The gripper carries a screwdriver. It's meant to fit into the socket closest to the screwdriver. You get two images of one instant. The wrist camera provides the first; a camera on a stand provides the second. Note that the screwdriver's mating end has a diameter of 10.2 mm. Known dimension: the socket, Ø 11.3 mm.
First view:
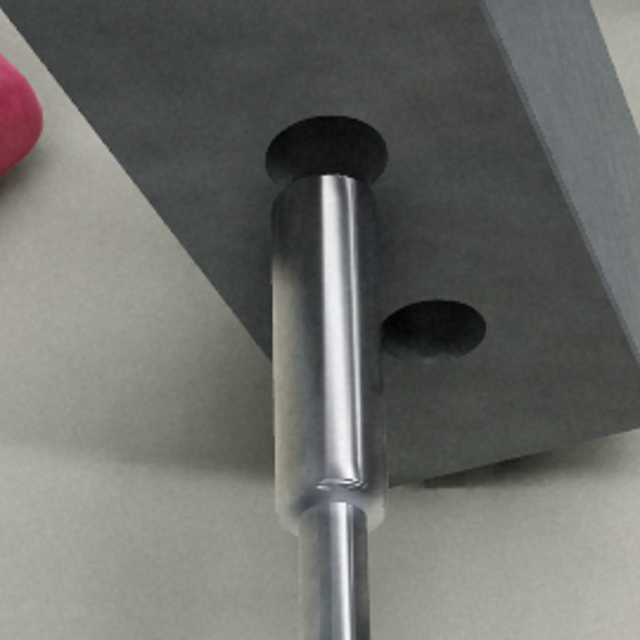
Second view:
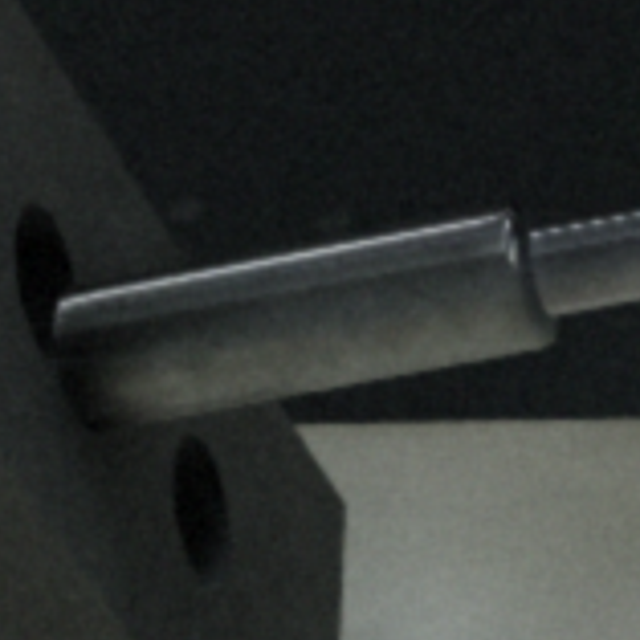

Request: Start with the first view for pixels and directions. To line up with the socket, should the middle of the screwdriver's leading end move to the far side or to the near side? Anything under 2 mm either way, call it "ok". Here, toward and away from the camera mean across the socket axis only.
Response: near side
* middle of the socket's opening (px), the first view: (326, 159)
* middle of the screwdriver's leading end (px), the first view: (324, 207)
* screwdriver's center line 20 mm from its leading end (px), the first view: (329, 388)
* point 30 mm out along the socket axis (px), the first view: (329, 445)
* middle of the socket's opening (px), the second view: (46, 283)
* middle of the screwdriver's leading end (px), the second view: (79, 360)
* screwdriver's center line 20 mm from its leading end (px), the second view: (353, 308)
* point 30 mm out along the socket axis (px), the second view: (462, 208)
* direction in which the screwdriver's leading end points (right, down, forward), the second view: [-0.94, 0.18, 0.28]
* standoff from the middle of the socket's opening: 0 mm
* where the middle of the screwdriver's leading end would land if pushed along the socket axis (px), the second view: (76, 361)
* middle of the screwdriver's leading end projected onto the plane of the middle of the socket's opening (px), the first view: (324, 205)
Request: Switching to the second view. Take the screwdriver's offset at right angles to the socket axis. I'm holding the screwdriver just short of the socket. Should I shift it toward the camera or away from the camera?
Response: I should shift it toward the camera.
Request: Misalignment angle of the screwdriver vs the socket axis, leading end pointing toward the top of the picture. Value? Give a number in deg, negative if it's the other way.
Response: -1
